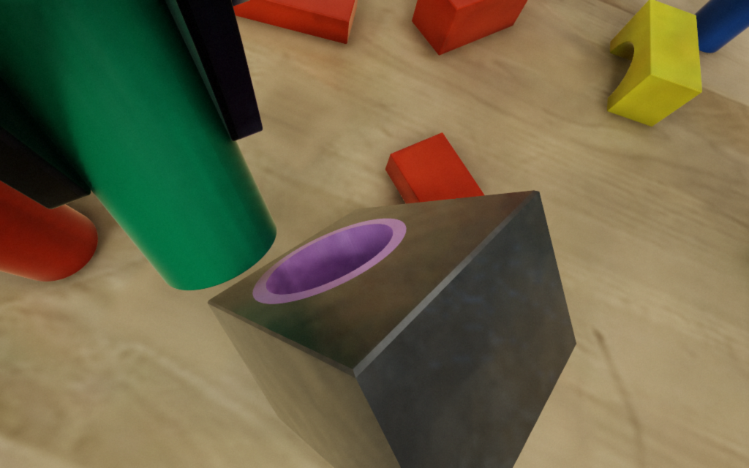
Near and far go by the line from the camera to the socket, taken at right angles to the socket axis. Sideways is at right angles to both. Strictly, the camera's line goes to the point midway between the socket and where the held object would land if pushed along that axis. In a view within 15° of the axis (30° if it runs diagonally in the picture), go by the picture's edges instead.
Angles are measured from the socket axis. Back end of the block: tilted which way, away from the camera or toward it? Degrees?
Toward the camera, 20.4°
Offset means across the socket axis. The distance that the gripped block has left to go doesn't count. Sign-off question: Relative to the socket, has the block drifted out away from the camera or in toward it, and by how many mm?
Out away from the camera, 17 mm
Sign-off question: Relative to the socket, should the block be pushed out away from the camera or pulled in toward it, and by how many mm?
In toward the camera, 17 mm
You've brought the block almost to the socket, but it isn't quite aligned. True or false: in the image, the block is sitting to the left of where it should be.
True
